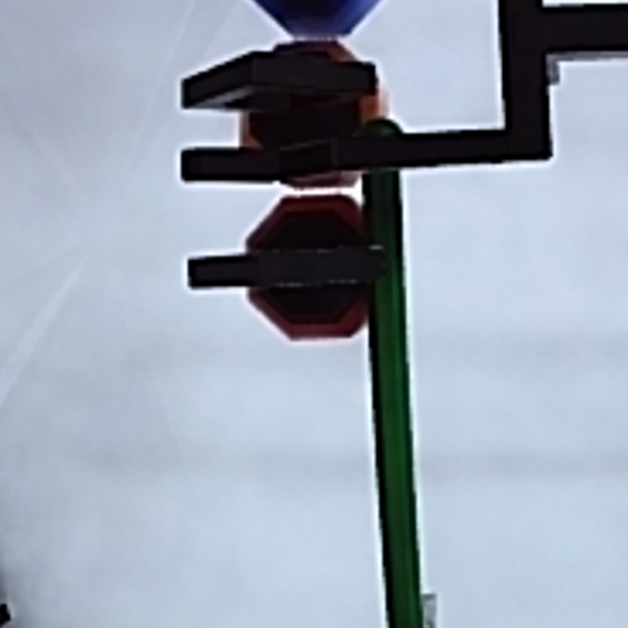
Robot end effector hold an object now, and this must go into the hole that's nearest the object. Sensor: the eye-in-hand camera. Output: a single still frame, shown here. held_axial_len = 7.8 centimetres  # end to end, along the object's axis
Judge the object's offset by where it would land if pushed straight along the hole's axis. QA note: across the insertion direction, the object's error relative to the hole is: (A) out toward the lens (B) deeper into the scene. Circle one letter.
B
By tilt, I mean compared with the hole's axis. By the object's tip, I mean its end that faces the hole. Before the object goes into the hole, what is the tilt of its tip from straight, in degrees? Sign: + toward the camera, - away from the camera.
+4°
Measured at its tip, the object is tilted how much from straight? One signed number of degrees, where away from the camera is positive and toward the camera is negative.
-4°
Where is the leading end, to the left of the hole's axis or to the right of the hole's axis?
right
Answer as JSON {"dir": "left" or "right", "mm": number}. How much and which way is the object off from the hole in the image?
{"dir": "right", "mm": 10}
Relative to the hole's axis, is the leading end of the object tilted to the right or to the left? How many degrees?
0 deg
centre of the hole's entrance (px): (277, 100)
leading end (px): (379, 117)
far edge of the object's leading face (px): (378, 119)
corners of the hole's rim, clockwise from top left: (216, 105), (263, 90), (340, 96), (290, 110)
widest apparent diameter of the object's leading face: 46 px
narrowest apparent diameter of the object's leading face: 4 px
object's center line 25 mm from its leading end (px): (389, 356)
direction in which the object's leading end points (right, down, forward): [-0.03, -1.00, -0.08]
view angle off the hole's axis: 80 deg
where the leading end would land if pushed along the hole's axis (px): (379, 111)
